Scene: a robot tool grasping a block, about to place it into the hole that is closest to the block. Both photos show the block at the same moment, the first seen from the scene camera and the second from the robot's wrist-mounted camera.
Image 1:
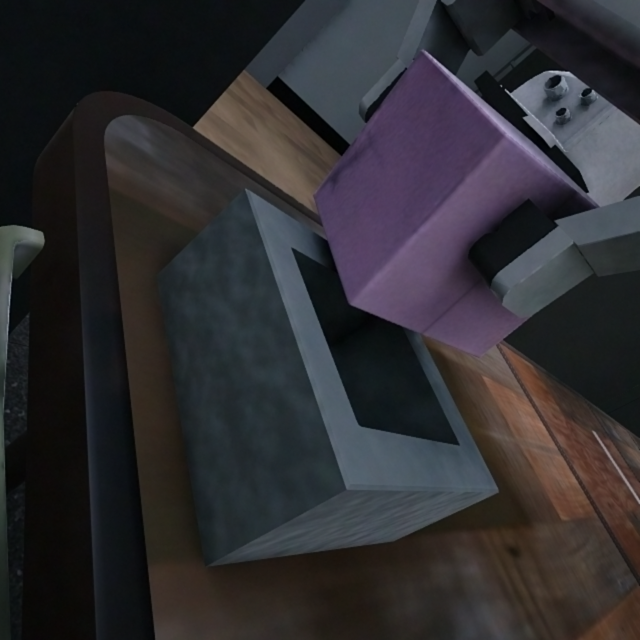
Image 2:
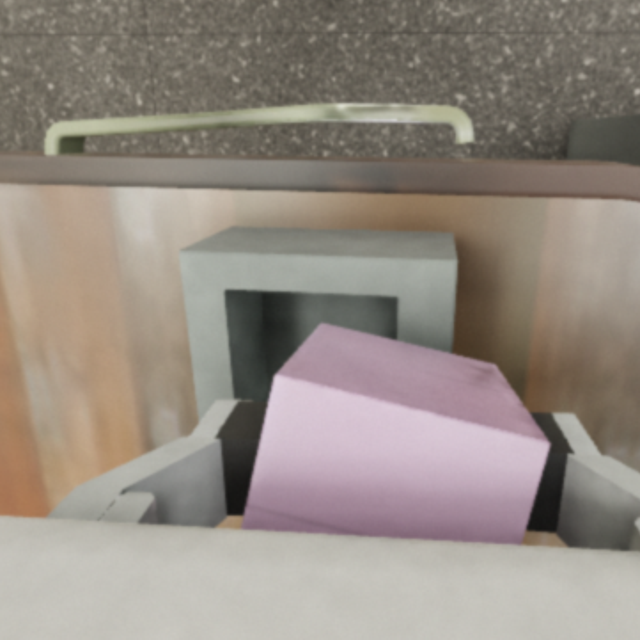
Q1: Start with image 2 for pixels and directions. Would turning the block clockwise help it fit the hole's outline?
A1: No.
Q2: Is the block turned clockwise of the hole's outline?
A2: Yes.
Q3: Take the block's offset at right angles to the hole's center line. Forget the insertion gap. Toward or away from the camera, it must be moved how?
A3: Toward the camera
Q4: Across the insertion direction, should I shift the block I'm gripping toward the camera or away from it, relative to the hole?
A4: I should shift it toward the camera.
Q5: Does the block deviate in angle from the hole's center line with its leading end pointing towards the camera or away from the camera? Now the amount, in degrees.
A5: Away, 12°
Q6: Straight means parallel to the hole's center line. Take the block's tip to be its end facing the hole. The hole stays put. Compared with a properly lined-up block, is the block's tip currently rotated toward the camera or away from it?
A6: The tip is rotated 12° away from the camera.
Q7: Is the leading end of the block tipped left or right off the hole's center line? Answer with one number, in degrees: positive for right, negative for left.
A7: 0
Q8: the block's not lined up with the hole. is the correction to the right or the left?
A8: to the left
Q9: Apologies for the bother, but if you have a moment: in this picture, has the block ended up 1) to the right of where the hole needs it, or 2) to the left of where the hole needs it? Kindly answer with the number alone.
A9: 1
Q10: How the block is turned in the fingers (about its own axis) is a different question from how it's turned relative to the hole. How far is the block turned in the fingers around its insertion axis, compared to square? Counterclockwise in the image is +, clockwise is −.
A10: -12°
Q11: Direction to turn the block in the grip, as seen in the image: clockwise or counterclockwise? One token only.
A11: counterclockwise
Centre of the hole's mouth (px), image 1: (379, 350)
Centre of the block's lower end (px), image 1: (393, 275)
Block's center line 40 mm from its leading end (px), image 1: (494, 167)
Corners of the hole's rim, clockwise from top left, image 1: (290, 246), (391, 304), (460, 446), (358, 426)
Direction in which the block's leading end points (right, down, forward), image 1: [-0.57, 0.64, 0.51]
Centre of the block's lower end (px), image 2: (387, 427)
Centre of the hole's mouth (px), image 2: (311, 373)
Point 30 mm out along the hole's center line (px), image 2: (281, 433)
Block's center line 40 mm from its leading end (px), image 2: (382, 509)
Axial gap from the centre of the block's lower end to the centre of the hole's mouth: 9.8 mm
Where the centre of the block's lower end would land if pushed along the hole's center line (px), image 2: (390, 408)
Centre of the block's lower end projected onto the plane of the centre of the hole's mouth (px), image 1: (367, 294)
